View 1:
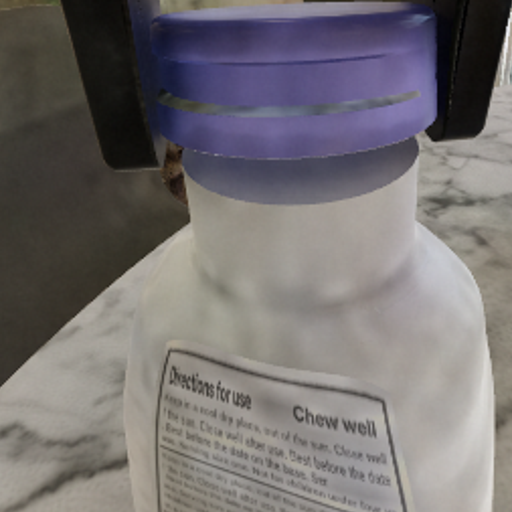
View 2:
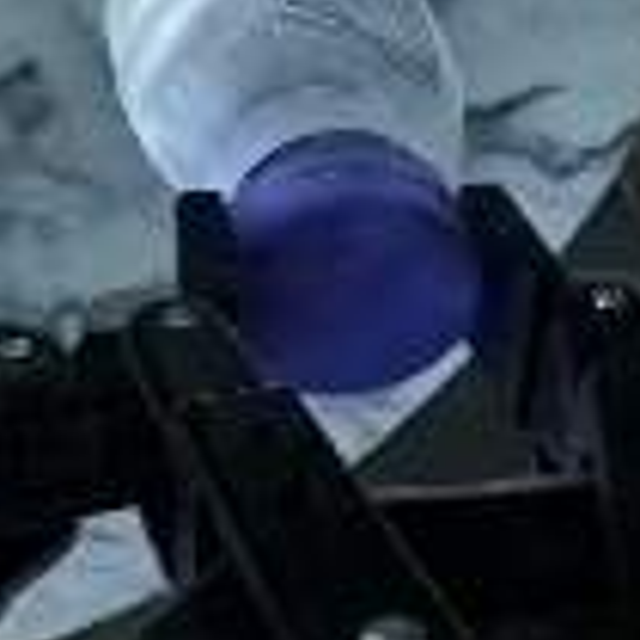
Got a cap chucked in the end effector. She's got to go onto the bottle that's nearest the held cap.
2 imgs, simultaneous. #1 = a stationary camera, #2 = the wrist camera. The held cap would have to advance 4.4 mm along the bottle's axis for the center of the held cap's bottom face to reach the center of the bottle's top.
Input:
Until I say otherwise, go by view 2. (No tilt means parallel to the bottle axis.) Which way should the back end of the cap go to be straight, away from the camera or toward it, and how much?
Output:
Toward the camera, 8 degrees.

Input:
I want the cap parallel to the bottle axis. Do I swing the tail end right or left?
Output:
right
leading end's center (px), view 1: [298, 115]
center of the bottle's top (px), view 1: [300, 142]
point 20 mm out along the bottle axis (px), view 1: [293, 7]
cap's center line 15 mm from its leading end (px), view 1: [292, 10]
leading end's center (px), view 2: [339, 244]
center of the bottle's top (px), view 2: [334, 228]
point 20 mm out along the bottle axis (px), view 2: [357, 305]
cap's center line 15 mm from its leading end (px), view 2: [353, 314]
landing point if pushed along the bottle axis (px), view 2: [334, 228]
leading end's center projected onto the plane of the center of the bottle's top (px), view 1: [300, 142]
